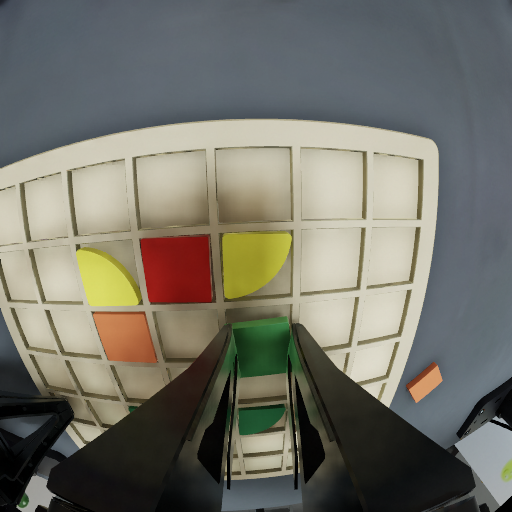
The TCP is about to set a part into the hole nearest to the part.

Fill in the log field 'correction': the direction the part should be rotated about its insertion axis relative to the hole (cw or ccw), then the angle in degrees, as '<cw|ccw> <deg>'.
cw 7.0
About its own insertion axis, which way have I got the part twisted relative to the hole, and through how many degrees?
Counterclockwise, through 7.0 degrees.
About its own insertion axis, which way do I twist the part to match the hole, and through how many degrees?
Clockwise, through 7.0 degrees.
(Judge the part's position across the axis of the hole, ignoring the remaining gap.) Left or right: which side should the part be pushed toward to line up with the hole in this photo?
right
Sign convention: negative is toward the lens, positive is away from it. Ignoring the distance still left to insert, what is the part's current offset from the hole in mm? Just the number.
3.2
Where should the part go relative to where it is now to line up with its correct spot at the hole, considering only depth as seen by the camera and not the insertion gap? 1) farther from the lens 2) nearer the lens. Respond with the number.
2
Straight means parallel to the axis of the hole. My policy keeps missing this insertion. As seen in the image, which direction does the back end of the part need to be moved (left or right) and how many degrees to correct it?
Right, 6.3 degrees
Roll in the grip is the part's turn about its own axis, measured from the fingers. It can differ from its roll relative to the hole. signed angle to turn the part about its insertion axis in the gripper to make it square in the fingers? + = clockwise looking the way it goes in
+7.6°
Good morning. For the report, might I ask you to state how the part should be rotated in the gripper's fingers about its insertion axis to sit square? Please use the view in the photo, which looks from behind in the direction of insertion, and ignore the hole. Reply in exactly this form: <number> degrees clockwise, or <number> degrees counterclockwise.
7.6 degrees clockwise
